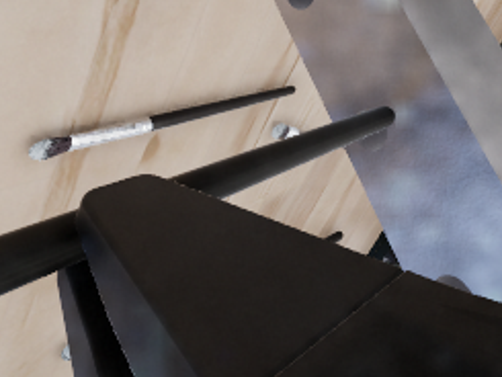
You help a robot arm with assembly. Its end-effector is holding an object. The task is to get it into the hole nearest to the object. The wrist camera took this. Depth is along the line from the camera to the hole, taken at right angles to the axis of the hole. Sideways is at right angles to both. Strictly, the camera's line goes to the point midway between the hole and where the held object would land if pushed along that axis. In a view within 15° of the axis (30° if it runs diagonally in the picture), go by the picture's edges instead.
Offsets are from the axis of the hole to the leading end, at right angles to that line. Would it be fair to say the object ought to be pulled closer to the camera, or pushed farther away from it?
pushed
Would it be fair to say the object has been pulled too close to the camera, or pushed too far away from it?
pulled
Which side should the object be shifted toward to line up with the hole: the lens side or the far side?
the far side
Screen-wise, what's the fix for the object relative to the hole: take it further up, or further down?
Take it further down on the screen.
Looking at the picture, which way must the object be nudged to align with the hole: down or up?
Down
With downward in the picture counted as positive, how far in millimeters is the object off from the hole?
-1.8 mm
